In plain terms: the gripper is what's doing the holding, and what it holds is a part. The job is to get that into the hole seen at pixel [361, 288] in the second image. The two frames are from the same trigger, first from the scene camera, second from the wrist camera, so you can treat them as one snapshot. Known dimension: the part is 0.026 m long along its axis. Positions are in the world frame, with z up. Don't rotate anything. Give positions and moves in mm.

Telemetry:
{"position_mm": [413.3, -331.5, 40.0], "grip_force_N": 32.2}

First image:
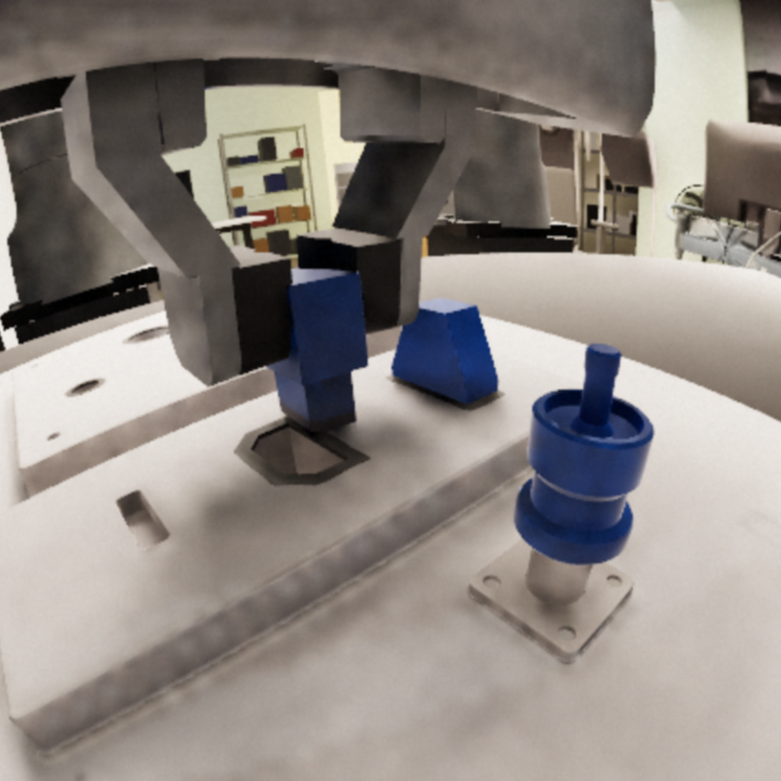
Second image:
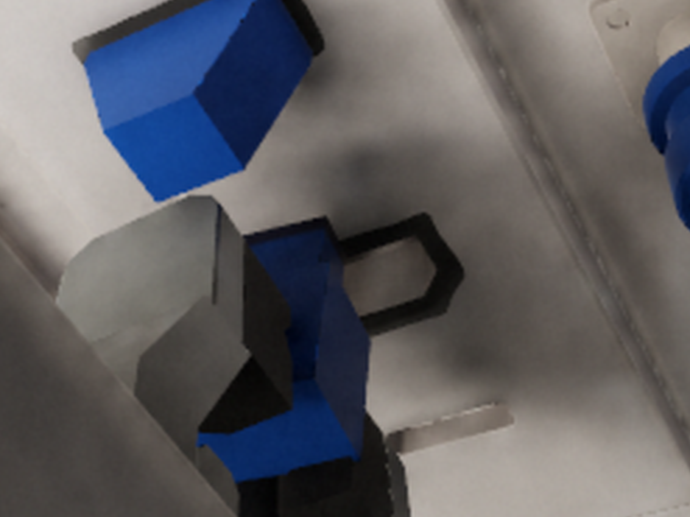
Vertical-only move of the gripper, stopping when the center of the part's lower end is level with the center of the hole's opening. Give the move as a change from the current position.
[0.0, 0.0, -0.9]
